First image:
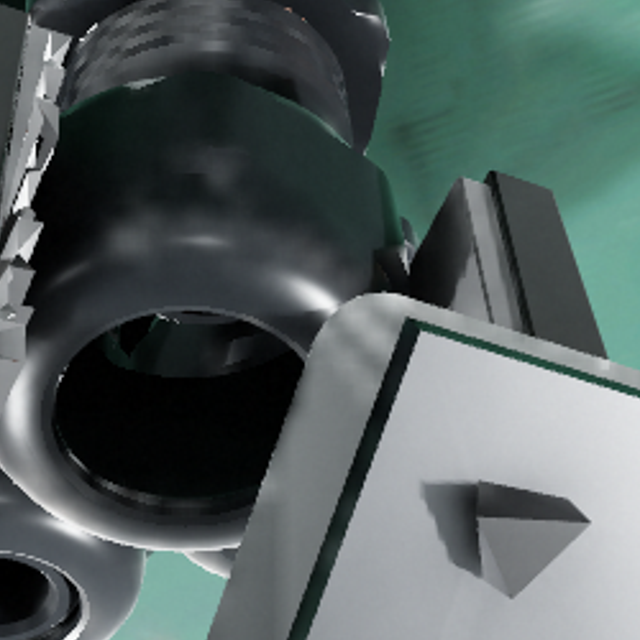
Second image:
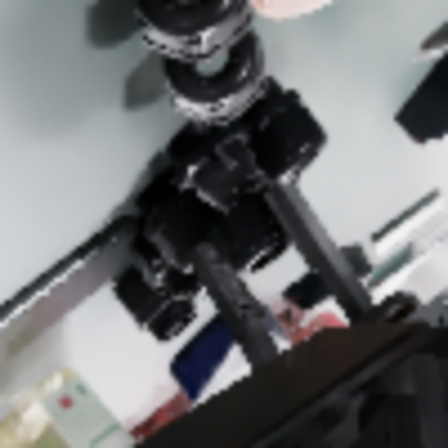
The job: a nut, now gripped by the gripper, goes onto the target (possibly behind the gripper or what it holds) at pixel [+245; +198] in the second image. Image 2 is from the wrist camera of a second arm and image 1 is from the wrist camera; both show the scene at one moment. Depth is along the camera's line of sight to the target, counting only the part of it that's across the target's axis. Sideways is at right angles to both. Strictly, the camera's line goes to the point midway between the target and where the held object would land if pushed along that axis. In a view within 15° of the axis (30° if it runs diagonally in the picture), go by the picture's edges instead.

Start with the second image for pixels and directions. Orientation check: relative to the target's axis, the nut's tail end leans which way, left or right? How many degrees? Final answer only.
Left, 6°
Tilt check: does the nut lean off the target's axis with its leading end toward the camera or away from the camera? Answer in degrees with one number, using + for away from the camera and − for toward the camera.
6
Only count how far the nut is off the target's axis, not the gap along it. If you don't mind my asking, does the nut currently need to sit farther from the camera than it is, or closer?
farther
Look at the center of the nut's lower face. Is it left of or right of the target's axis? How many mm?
Left, 6.1 mm
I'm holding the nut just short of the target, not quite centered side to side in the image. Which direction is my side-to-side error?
Leftward.
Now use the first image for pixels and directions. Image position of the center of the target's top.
(210, 257)
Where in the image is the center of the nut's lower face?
(187, 242)
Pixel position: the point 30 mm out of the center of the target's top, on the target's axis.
(223, 487)
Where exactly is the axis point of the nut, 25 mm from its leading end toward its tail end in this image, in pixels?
(187, 409)
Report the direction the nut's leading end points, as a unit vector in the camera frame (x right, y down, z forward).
[-0.03, -0.58, 0.81]
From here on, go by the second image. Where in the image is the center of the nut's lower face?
(241, 213)
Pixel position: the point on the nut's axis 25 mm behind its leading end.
(267, 254)
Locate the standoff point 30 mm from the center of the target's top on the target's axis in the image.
(283, 244)
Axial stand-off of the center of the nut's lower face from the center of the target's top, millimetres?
5.2 mm
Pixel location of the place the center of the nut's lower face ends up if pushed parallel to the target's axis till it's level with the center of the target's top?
(235, 205)
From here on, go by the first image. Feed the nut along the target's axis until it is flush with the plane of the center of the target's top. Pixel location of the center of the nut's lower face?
(185, 207)
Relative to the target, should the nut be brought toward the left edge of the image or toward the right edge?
It should be brought toward the right edge.
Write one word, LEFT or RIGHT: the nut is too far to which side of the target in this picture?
LEFT
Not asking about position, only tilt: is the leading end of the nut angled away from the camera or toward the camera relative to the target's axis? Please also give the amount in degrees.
Away, 9°
